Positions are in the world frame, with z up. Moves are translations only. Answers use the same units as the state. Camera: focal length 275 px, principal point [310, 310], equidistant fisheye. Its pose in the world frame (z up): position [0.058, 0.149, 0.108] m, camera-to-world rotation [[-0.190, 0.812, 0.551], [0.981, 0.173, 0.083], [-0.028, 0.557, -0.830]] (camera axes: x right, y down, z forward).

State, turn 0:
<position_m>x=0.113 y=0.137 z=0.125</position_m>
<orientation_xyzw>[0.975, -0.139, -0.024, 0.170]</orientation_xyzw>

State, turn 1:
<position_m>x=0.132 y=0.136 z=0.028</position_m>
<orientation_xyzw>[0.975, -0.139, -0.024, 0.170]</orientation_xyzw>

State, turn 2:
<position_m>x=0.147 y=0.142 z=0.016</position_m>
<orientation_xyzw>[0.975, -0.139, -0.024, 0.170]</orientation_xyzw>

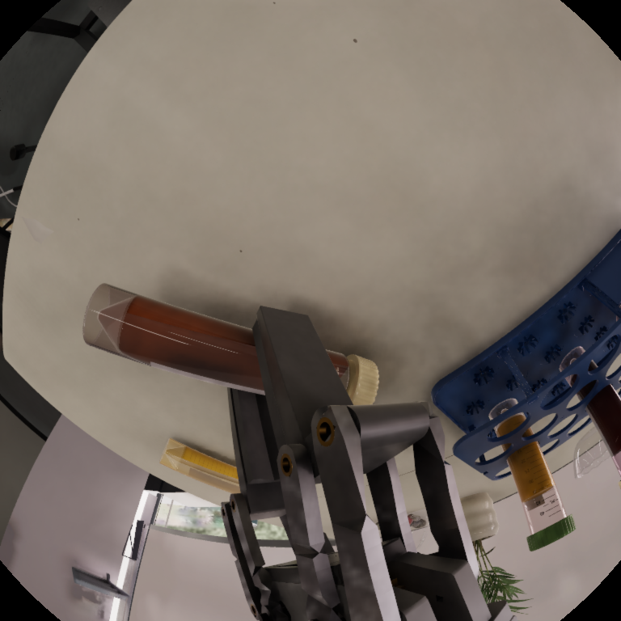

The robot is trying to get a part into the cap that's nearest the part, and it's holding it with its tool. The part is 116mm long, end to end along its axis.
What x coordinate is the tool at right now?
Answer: 0.147 m
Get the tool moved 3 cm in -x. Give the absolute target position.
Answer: x=0.117 y=0.142 z=0.016
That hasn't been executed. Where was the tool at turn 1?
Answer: x=0.132 y=0.136 z=0.028
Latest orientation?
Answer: [0.975, -0.139, -0.024, 0.170]
